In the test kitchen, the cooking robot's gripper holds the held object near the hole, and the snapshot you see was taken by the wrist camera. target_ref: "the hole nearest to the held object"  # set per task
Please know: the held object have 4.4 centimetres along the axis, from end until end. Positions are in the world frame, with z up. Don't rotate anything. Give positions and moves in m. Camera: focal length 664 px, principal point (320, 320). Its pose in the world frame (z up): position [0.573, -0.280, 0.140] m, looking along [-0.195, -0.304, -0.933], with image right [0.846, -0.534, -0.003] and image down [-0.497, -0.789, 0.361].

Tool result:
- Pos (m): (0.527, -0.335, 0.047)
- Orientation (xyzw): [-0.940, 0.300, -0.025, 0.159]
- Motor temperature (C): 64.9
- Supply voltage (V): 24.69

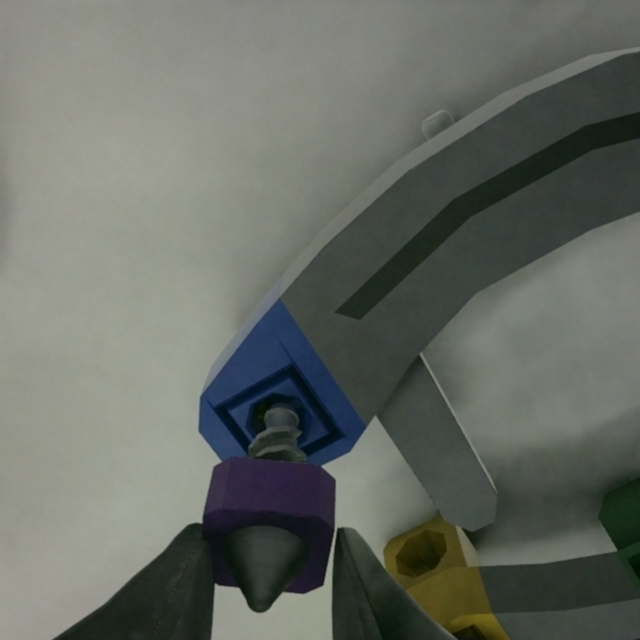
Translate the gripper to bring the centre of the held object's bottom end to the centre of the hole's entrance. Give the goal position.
(0.524, -0.337, 0.046)
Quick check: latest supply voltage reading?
24.69 V
